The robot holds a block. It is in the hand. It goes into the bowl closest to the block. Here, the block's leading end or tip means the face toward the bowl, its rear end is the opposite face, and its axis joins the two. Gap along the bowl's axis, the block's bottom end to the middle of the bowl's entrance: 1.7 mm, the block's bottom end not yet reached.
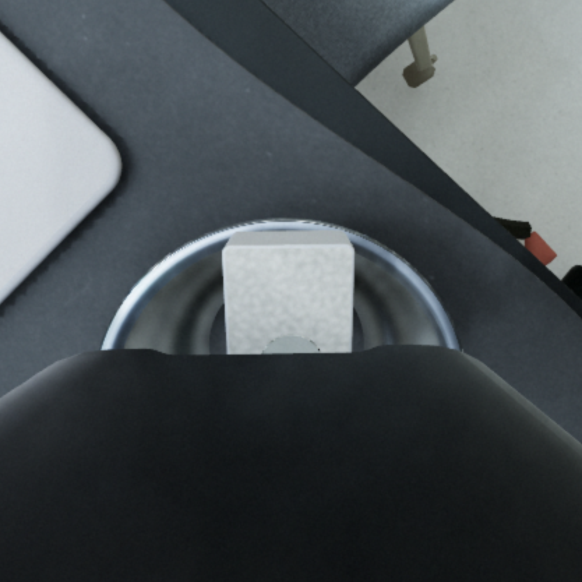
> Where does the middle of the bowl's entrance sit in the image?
(285, 403)
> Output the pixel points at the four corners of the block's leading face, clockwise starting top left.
(231, 230), (346, 230), (342, 425), (239, 428)
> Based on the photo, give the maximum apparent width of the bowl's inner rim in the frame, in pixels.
343
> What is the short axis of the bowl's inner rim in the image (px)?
302
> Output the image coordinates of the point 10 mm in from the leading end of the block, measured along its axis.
(290, 347)
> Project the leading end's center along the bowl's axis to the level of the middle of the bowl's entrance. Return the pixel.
(290, 332)
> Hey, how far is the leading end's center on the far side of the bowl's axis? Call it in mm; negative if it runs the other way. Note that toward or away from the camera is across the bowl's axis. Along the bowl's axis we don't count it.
-26.6
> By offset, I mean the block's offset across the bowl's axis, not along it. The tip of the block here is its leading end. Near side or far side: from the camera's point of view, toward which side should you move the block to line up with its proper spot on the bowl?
Far side
